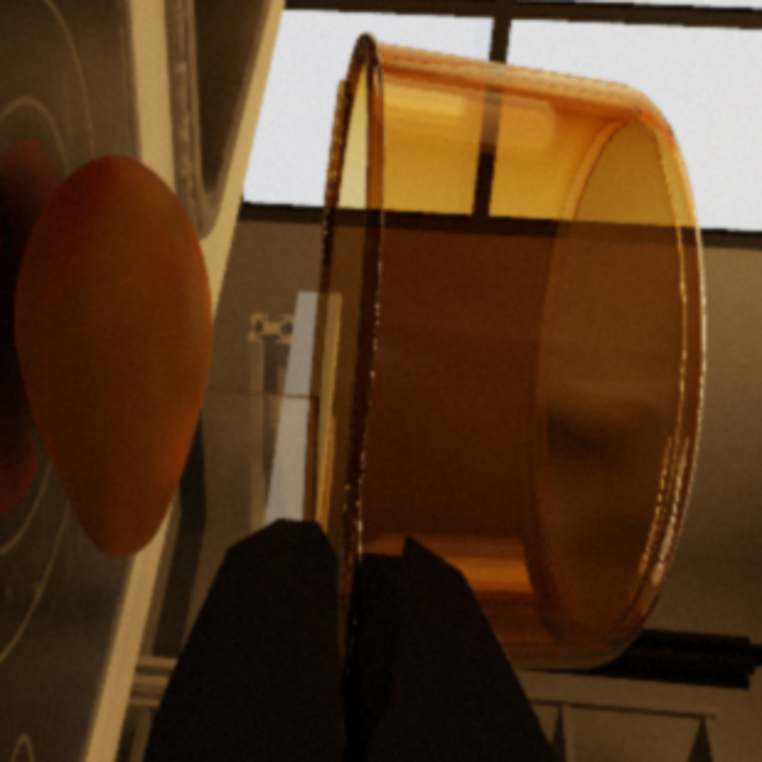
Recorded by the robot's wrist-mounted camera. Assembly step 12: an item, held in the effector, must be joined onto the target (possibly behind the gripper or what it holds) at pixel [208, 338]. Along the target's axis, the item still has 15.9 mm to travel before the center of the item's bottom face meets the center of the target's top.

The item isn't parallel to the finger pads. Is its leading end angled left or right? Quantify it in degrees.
90 degrees left
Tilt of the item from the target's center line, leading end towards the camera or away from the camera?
Towards
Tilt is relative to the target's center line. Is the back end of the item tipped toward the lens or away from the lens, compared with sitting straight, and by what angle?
Away from the lens, 6°
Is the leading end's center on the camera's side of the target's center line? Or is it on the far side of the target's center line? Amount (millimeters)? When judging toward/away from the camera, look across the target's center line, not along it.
Hard to tell from this view: somewhere between 1 mm to the camera's side and 10 mm to the far side. A closer look or another angle would help.
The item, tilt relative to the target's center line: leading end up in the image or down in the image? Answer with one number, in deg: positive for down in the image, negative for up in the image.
-1
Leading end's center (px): (330, 347)
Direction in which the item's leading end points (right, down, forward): [-1.00, -0.09, -0.01]
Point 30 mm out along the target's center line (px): (436, 353)
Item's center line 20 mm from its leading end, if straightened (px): (478, 357)
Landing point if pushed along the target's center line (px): (214, 339)
